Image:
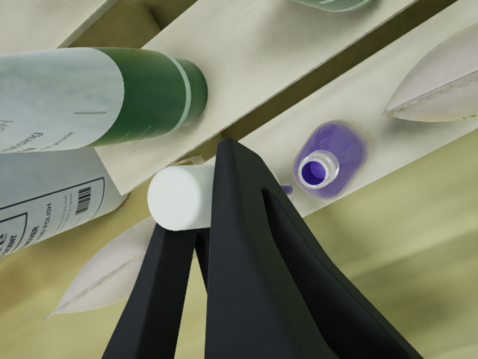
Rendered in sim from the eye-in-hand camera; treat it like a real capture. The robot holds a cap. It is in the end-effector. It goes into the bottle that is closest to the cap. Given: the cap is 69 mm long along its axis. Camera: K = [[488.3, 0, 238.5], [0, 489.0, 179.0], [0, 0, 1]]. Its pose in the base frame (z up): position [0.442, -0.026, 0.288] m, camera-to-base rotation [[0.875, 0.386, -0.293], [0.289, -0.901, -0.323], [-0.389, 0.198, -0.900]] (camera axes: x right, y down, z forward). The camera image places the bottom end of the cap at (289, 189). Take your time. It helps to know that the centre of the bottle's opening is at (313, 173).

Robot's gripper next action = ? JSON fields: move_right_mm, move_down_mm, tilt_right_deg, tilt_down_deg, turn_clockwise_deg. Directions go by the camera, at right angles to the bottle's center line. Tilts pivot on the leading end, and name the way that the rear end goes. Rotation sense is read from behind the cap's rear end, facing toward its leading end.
{"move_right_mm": 3.9, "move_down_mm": -2.7, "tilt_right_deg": 5, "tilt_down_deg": 10, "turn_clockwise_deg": 0}
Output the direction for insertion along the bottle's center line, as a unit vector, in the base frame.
[0.00, 0.00, -1.00]
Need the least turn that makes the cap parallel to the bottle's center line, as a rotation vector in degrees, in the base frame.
[8, 8, 0]
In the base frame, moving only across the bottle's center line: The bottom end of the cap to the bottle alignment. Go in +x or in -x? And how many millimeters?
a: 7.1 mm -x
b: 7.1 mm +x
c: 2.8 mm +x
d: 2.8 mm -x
c
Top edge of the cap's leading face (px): (289, 183)
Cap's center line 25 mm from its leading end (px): (257, 192)
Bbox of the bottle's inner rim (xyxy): [301, 161, 325, 185]
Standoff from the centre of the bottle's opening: 17.6 mm
